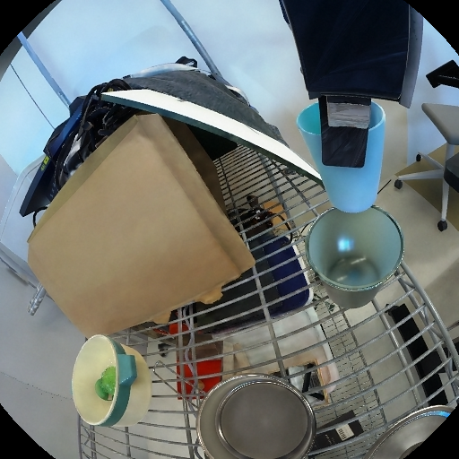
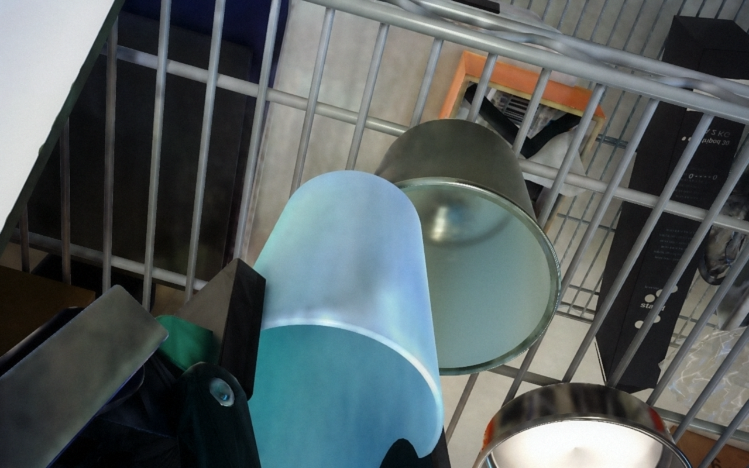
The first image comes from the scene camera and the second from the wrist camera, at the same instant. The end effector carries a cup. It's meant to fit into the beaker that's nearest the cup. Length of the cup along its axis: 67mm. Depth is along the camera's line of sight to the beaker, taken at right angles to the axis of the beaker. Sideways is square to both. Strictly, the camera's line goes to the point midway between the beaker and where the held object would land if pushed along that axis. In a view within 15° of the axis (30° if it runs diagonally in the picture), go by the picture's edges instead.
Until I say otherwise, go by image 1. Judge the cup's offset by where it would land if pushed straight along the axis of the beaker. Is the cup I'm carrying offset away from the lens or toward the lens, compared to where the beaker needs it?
It's offset away from the lens.
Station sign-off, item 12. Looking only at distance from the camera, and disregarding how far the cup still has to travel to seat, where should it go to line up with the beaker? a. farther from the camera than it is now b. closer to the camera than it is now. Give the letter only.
b
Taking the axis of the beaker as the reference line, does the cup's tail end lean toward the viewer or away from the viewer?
Toward
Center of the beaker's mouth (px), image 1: [355, 239]
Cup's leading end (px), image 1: [352, 193]
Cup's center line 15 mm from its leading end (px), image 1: [351, 178]
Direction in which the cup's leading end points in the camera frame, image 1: [0.48, 0.55, 0.68]
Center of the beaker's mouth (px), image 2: [437, 287]
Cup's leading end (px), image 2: [351, 228]
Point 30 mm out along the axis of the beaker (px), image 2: [430, 351]
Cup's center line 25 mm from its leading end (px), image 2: [342, 284]
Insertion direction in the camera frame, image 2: [0.14, -0.53, 0.84]
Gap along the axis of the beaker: 11 mm
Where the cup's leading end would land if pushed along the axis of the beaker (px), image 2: [357, 210]
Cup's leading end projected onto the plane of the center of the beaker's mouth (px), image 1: [353, 203]
